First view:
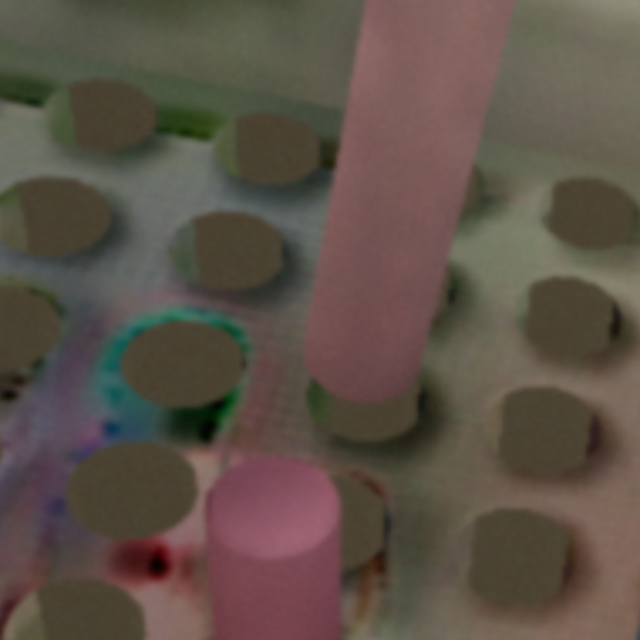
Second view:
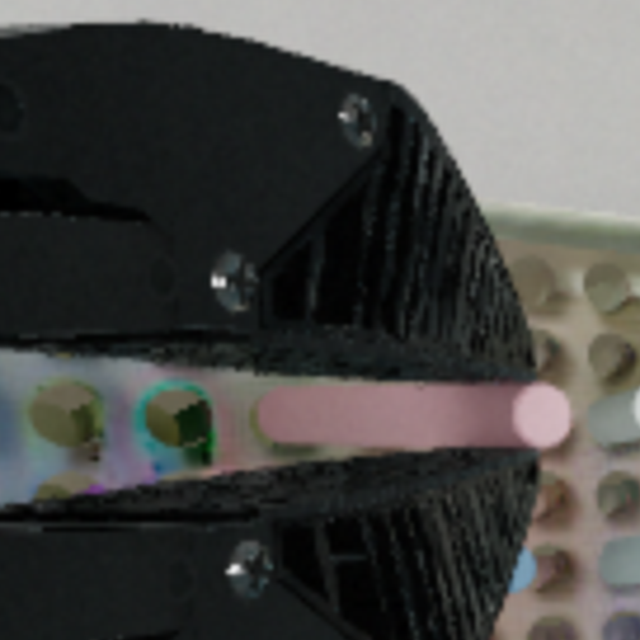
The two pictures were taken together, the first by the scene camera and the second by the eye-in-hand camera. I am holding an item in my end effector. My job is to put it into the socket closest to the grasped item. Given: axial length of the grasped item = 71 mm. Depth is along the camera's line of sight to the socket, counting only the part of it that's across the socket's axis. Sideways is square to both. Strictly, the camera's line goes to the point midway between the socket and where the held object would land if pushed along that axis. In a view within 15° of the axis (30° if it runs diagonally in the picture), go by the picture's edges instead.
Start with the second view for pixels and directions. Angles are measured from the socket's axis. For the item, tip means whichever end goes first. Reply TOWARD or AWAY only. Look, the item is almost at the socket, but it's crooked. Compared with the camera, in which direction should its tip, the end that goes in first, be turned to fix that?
AWAY
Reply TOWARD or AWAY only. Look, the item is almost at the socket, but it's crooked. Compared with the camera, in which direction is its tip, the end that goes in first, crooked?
TOWARD
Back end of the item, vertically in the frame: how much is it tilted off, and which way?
9°, down
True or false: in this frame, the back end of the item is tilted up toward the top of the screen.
False
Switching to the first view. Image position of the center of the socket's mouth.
(366, 397)
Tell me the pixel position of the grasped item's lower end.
(362, 354)
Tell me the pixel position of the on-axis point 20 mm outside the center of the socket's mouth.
(370, 210)
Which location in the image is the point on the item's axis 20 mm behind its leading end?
(398, 191)
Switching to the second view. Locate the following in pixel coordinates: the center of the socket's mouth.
(280, 420)
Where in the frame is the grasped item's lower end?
(287, 415)
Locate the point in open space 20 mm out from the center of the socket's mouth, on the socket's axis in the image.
(321, 403)
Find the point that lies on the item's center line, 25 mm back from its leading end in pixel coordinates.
(366, 415)
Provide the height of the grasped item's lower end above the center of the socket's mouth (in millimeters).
4.8
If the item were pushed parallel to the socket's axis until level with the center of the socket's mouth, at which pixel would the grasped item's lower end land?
(277, 419)
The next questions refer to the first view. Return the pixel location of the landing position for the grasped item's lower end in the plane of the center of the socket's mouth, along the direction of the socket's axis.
(361, 395)
